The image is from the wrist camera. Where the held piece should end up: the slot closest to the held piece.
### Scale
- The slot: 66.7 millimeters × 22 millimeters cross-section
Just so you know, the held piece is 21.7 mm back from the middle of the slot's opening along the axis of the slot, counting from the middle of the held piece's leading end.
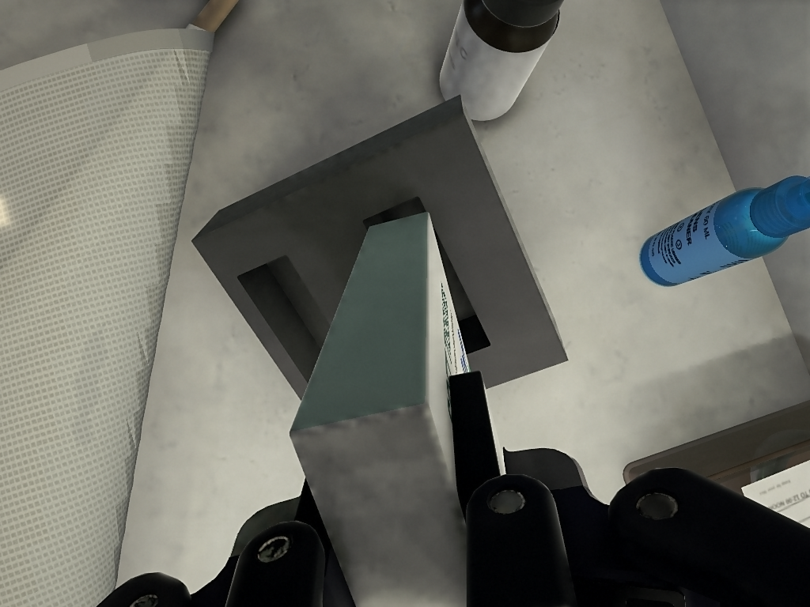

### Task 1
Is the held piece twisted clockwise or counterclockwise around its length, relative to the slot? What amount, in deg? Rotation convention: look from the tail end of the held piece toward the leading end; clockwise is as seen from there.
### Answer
10° clockwise

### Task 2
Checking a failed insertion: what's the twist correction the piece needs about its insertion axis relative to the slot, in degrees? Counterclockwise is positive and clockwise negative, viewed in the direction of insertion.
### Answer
10°

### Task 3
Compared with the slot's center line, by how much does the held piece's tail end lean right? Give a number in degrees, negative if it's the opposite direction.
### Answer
0

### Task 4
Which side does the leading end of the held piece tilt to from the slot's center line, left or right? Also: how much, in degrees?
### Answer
0°

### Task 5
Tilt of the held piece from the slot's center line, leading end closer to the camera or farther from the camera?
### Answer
farther

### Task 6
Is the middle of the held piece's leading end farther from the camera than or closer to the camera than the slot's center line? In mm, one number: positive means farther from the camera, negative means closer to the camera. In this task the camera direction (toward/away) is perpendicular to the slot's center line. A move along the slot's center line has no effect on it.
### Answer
-2.1

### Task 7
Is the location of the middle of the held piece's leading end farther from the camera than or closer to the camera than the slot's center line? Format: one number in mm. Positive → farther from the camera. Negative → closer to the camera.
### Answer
-2.1
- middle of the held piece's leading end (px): x=423, y=309
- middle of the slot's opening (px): x=429, y=286
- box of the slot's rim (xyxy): [361, 195, 491, 364]
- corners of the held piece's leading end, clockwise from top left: x=368, y=226, x=428, y=210, x=474, y=386, x=419, y=398
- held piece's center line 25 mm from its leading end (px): x=423, y=340
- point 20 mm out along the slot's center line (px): x=429, y=313
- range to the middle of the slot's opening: 22.6 cm
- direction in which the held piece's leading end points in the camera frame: [0.04, -0.36, 0.93]
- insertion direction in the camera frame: [0.05, -0.48, 0.88]
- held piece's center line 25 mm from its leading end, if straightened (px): x=422, y=350
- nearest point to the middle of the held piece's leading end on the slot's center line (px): x=429, y=315
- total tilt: 8°
